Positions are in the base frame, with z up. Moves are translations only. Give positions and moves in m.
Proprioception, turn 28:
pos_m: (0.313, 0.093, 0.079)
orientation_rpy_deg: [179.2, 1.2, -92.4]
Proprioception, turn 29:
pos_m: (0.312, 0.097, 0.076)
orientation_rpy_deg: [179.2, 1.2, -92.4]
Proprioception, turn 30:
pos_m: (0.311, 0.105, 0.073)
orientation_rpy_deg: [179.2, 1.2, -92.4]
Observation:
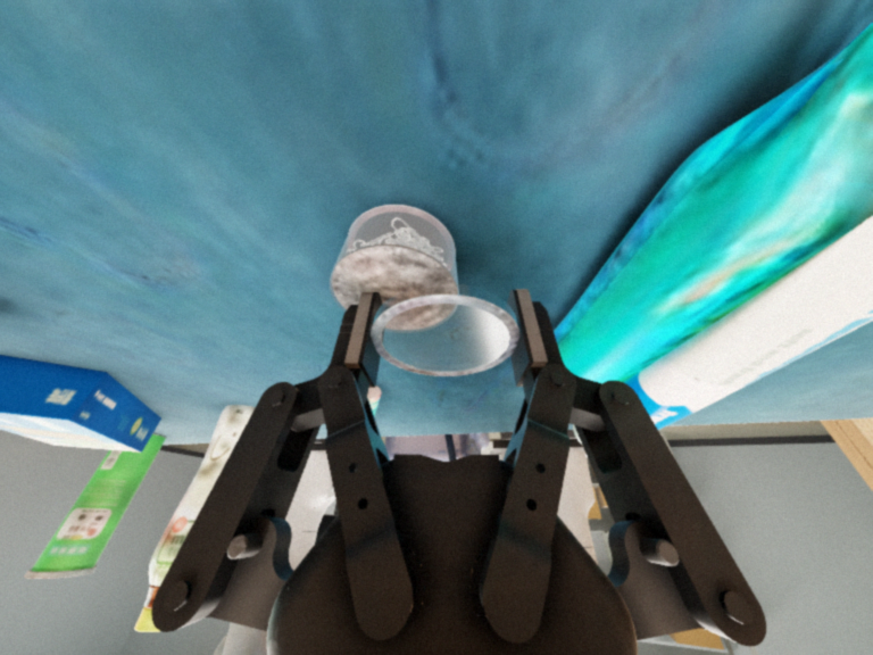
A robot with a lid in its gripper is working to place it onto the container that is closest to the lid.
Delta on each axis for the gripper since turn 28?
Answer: (-0.002, 0.012, -0.006)
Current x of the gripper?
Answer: 0.311
